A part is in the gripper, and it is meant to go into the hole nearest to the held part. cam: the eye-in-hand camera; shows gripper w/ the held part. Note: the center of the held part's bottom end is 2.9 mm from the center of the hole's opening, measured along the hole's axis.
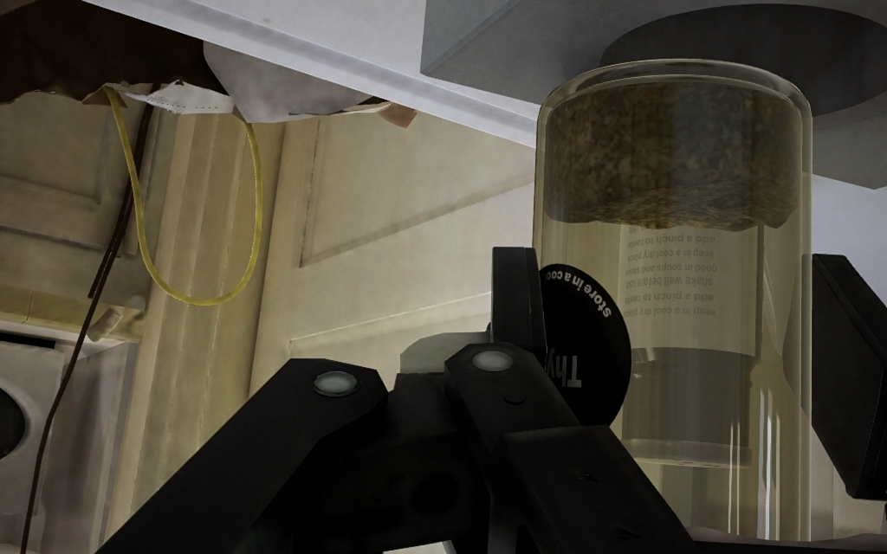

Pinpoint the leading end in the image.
x=671, y=94

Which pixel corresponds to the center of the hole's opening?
x=747, y=71

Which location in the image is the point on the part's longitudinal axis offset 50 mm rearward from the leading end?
x=664, y=404

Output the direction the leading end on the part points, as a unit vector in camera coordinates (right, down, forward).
[0.05, -0.99, 0.13]

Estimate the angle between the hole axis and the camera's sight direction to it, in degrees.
67°

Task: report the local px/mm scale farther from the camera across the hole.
2.5

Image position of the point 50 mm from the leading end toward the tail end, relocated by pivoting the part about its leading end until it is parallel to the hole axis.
x=659, y=402

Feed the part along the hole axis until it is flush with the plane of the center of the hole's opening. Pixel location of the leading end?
x=672, y=78

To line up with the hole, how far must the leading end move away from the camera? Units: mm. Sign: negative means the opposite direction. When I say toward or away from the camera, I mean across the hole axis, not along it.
-2

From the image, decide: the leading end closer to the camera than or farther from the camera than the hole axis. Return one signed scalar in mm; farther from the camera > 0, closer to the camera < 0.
+2

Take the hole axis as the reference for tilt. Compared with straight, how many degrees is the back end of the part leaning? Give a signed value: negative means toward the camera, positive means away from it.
+4°

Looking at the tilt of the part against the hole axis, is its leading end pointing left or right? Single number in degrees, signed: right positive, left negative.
-1

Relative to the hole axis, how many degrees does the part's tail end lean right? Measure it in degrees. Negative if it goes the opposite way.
+1
